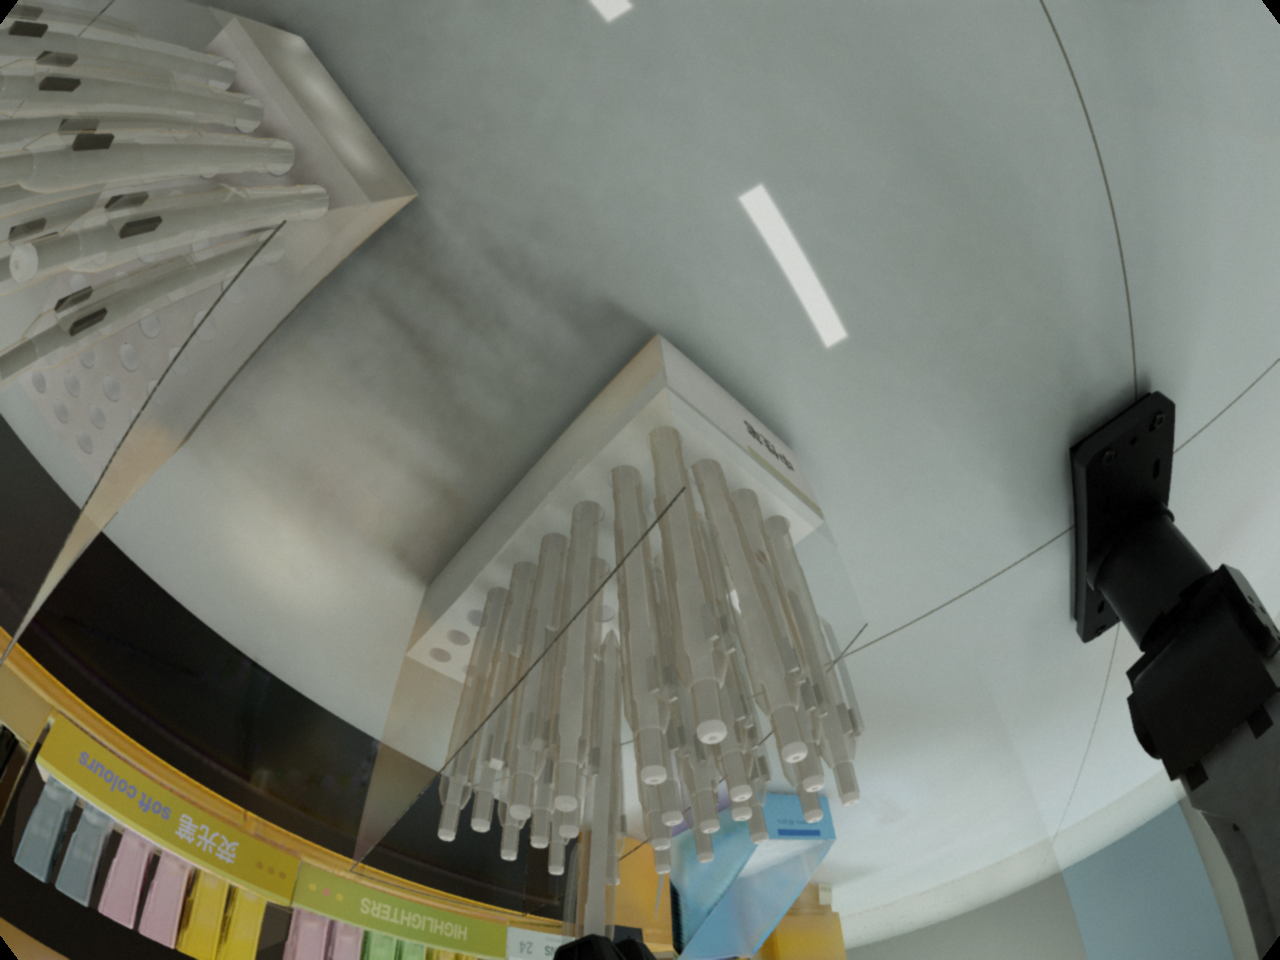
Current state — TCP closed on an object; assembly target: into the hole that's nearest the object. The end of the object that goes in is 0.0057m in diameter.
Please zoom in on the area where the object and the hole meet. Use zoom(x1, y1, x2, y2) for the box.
zoom(540, 580, 680, 720)
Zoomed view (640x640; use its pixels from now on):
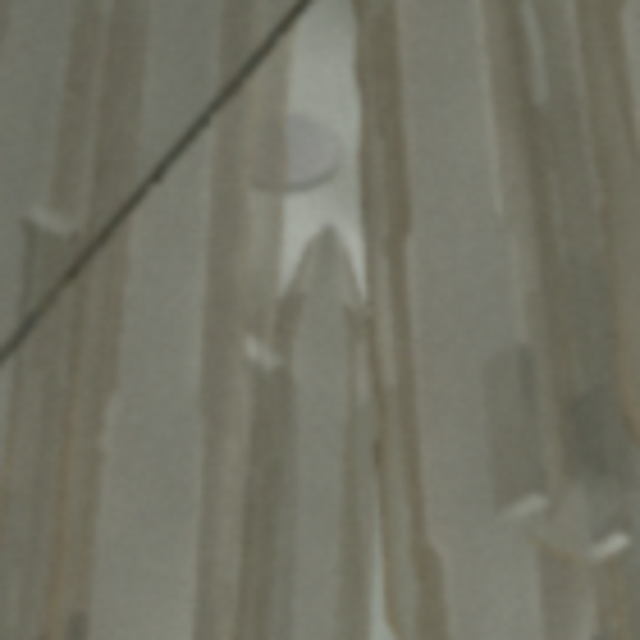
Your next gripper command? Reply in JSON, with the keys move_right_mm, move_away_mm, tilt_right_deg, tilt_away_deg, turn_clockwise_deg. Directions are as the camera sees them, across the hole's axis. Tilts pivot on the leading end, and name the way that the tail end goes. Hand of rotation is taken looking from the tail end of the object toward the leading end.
{"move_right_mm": -4.0, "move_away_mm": 4.4, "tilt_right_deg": 2, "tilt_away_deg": 7, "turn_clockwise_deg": 0}
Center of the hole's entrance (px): (280, 154)
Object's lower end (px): (328, 225)
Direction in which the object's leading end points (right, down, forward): [0.01, -0.47, 0.88]
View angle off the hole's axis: 50°
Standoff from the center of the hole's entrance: 11 mm
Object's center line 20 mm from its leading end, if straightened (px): (325, 434)
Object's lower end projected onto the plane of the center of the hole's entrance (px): (330, 121)
